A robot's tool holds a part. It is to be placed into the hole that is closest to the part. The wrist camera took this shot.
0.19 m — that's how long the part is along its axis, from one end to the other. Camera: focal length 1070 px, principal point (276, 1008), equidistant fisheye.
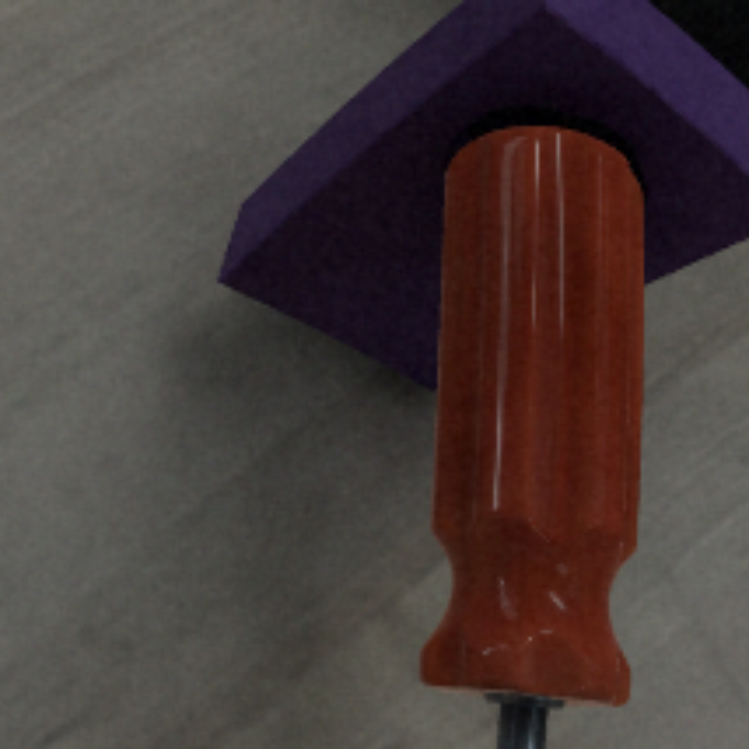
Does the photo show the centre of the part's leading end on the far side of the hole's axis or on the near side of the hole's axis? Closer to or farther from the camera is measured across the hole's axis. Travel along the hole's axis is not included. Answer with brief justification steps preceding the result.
Leading end at (544, 161), hole at (545, 178)
Gap along the axis ≈ 4.2 mm
Pushed straight in, it lands at (546, 144)
Its miss has a component of 33.5 px to the near side
Scale that way ≈ 4.27 px/mm
Offset = 33.5 / 4.27 = 7.8 mm
So: near side
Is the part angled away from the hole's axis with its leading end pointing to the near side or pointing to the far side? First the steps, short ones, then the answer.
If it were straight, the part would be seen about 43° from end-on
It's seen about 59° from end-on
Its tail end leans 59 - 43 = 16° to the far side, so its leading end points to the near side
So: near side
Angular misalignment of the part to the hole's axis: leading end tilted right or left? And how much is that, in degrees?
left, 6°
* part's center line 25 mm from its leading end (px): (542, 300)
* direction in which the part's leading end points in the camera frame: [0.06, -0.96, -0.26]
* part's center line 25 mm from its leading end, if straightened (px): (529, 273)
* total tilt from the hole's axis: 17°
